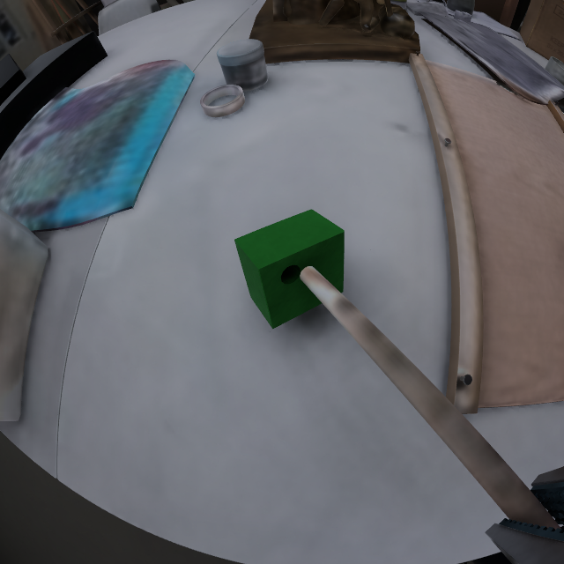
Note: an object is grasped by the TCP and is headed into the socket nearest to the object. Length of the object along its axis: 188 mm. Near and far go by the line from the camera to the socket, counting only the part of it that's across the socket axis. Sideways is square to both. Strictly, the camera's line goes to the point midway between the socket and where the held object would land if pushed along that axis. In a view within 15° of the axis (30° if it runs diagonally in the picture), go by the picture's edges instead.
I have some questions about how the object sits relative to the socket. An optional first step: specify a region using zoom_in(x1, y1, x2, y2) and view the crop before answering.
zoom_in(240, 200, 340, 300)
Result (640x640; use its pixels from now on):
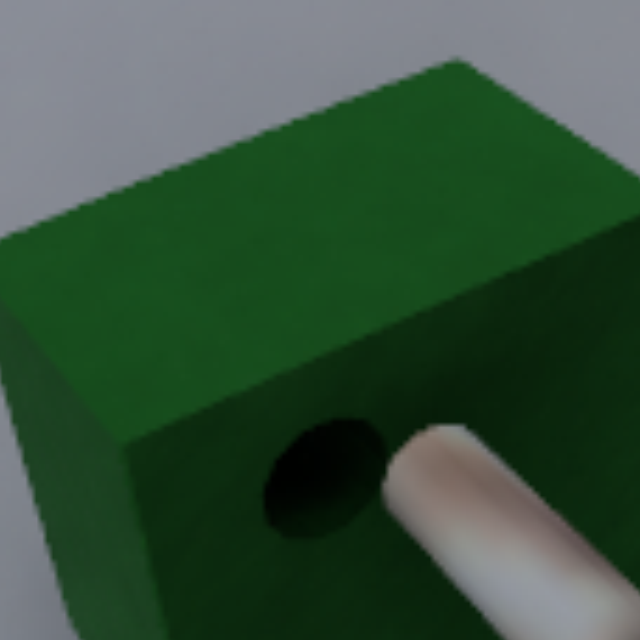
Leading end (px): (431, 472)
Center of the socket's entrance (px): (325, 479)
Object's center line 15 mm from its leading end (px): (546, 590)
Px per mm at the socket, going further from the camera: 8.9
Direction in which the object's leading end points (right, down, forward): [-0.48, -0.56, 0.67]
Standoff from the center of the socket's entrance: 5.8 mm
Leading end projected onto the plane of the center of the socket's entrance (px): (390, 432)

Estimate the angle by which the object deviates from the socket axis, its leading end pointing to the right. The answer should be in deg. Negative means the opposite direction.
1
